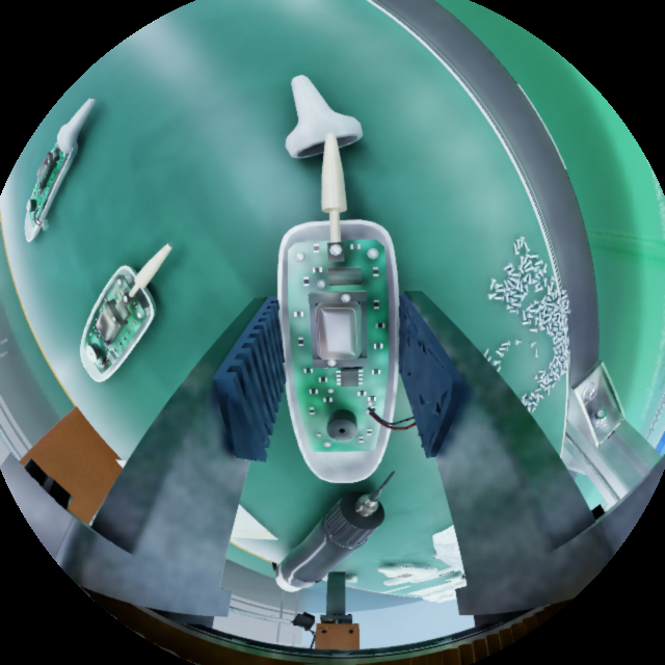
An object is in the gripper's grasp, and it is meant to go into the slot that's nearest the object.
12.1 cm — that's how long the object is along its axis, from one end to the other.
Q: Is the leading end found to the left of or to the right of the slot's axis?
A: right
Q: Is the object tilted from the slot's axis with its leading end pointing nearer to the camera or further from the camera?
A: further
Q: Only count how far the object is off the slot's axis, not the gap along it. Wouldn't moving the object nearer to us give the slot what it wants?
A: No
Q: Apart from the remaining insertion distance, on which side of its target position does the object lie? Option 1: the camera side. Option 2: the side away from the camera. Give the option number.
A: 1
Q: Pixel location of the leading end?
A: (330, 135)
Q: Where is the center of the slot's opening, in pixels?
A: (327, 145)
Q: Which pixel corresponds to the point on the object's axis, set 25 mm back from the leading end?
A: (334, 211)
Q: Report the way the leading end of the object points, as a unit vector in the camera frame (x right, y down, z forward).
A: [-0.04, -0.97, -0.23]
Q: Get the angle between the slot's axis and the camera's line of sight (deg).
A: 68
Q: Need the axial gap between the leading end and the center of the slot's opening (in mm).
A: 2
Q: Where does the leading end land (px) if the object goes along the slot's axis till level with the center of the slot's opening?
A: (328, 129)
